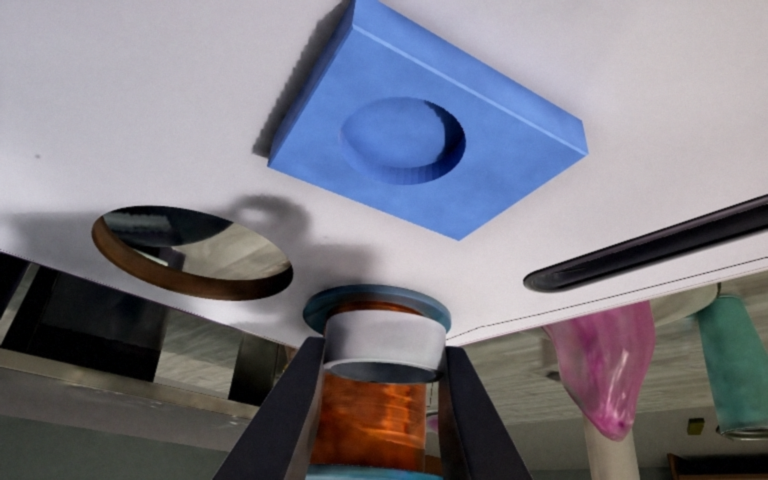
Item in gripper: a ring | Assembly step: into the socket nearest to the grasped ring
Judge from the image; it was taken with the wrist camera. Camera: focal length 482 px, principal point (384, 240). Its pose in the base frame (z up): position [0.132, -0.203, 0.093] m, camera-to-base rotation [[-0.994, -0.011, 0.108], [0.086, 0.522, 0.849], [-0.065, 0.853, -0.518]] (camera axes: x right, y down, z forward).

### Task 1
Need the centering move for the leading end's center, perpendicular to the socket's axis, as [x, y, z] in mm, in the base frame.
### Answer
[-2.4, -15.0, 0.0]
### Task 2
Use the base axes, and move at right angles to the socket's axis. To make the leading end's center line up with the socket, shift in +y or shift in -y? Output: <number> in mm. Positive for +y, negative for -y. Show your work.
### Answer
Move right ≈ 0.9 mm, along [-0.99, 0.10, 0.00]
Move away from the camera ≈ -15.2 mm, along [0.10, 0.99, 0.00]
y: 0.9 × 0.1 + -15.2 × 0.99 = -15.0 mm
Answer: -15.0
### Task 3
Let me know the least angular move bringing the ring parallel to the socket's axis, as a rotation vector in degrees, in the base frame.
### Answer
[5, -1, 0]
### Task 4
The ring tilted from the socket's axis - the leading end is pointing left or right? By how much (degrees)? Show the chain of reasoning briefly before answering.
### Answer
Leading end at (386, 328)
10 mm back along its center line: (382, 372)
If it were straight, that would be at (383, 371)
The difference has a component of 0.2 px left
At about 4.57 px/mm, that's 0.2 / 4.57 = 0.0 mm
Its back end leans asin(0.0 / 10) = 0° that way
Answer: 0°
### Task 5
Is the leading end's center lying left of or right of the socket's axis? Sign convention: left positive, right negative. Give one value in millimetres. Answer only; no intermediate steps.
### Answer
0.9
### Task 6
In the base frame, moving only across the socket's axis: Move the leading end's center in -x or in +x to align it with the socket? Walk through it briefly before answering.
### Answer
Move right ≈ 0.9 mm, along [-0.99, 0.10, 0.00]
Move away from the camera ≈ -15.2 mm, along [0.10, 0.99, 0.00]
x: 0.9 × -0.99 + -15.2 × 0.1 = -2.4 mm
Answer: -x
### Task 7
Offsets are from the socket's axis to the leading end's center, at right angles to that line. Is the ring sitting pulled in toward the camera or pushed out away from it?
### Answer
Pushed out away from the camera, 15.2 mm.
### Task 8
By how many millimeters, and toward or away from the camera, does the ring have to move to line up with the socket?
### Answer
15.2 mm toward the camera.
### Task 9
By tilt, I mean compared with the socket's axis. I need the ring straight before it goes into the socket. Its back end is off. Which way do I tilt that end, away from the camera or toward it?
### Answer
Toward the camera.
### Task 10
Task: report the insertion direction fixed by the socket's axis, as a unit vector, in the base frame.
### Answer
[0.00, 0.00, -1.00]
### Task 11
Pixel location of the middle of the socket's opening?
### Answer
(401, 145)
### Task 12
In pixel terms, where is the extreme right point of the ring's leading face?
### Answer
(445, 332)
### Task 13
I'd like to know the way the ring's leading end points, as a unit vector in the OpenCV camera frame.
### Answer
[0.07, -0.90, 0.44]
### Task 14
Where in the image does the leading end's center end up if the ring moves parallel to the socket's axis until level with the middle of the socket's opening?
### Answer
(395, 183)
